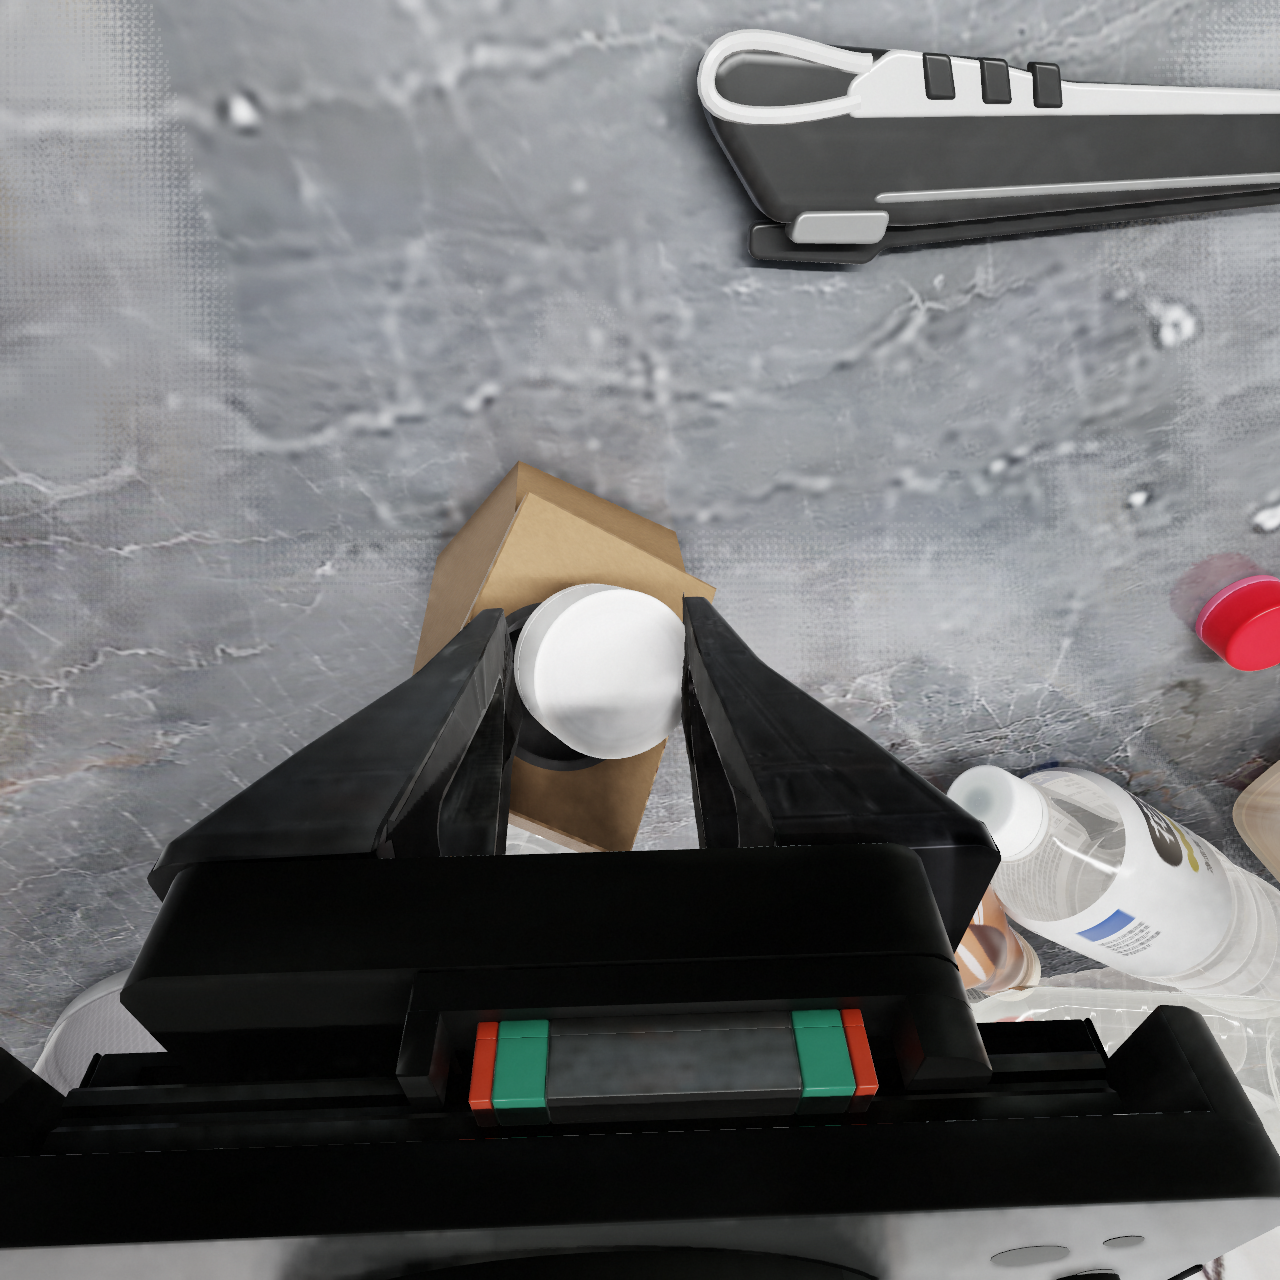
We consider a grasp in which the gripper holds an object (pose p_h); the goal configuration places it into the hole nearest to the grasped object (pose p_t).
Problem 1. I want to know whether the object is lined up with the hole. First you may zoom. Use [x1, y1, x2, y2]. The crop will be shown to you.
[410, 540, 710, 840]
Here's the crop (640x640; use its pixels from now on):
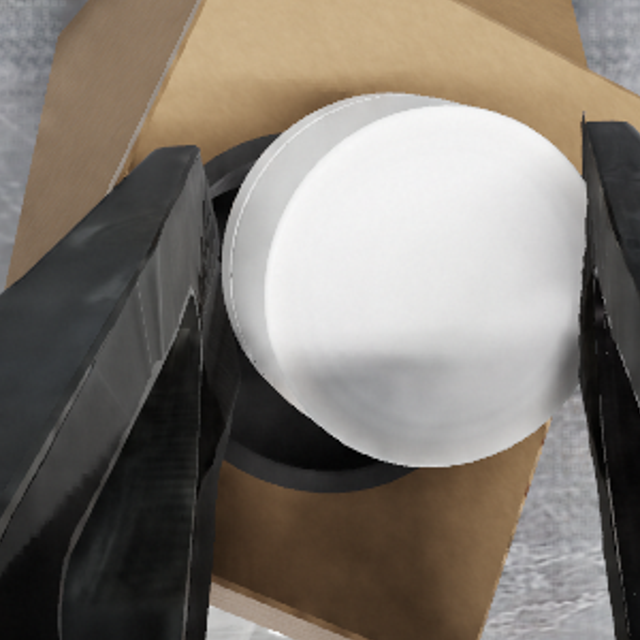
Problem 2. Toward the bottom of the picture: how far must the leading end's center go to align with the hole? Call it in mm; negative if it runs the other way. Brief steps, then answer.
Leading end at (387, 261), hole at (324, 306)
Gap along the axis ≈ 19.4 mm
Pushed straight in, it lands at (326, 310)
Its miss has a component of 3.6 px toward the bottom of the picture
Scale that way ≈ 9.46 px/mm
Offset = 3.6 / 9.46 = 0.4 mm
Final answer: -0.4
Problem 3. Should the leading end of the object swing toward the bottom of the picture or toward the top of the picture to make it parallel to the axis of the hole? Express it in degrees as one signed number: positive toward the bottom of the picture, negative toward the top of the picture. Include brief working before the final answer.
Leading end at (387, 261)
10 mm back along its center line: (420, 276)
If it were straight, that would be at (425, 231)
The difference has a component of 43.3 px toward the bottom of the picture
At about 11.03 px/mm, that's 43.3 / 11.03 = 3.9 mm
Its tail end leans asin(3.9 / 10) = 23° that way, so its leading end points toward the top of the picture
Final answer: +23
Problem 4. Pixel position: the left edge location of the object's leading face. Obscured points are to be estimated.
(222, 242)
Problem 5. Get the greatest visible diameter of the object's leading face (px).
337 px
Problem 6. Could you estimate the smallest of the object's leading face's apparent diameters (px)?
317 px
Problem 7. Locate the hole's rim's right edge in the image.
(477, 322)
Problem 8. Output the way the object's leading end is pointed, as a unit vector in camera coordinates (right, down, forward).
[-0.34, -0.11, 0.93]
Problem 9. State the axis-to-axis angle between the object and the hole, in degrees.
23 degrees
